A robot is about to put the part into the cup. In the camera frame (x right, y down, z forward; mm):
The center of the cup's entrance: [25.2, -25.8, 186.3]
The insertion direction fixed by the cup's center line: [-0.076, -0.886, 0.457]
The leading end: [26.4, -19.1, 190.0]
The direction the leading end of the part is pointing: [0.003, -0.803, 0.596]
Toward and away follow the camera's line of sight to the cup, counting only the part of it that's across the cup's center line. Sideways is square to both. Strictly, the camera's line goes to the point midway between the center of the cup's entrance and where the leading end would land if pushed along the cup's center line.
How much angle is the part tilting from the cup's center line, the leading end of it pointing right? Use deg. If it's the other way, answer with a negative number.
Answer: +2

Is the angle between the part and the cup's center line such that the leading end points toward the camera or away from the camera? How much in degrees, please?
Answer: away, 10°

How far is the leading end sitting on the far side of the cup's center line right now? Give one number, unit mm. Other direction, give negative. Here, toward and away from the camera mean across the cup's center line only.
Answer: +6.4
